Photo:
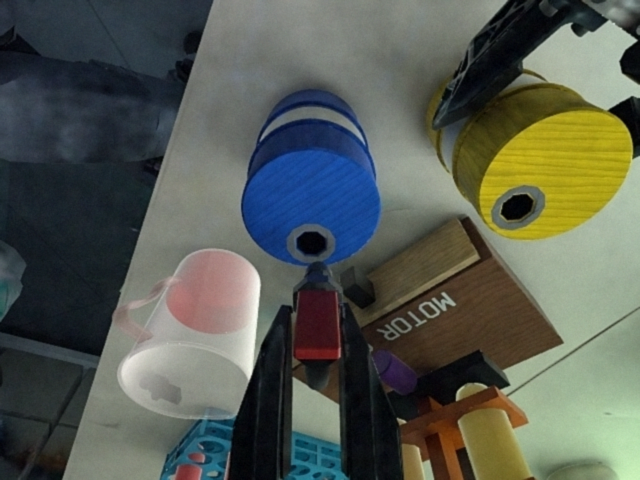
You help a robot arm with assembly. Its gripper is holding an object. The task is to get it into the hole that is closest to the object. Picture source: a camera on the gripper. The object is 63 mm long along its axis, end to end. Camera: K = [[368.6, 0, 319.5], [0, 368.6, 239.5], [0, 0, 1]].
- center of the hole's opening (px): (311, 244)
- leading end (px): (318, 270)
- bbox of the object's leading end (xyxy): [306, 260, 330, 280]
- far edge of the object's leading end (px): (318, 280)
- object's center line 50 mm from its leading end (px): (317, 352)
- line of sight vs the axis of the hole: 37°
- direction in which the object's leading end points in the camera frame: [0.00, -0.45, 0.89]
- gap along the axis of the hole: 11 mm
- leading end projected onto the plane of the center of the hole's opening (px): (318, 254)
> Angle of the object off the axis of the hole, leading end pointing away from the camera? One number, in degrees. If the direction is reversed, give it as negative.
10
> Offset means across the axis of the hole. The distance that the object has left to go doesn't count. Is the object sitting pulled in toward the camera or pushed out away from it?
Pushed out away from the camera, 6 mm.
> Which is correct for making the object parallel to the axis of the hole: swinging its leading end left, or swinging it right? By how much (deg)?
left, 1°
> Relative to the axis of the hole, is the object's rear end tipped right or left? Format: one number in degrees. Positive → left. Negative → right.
1
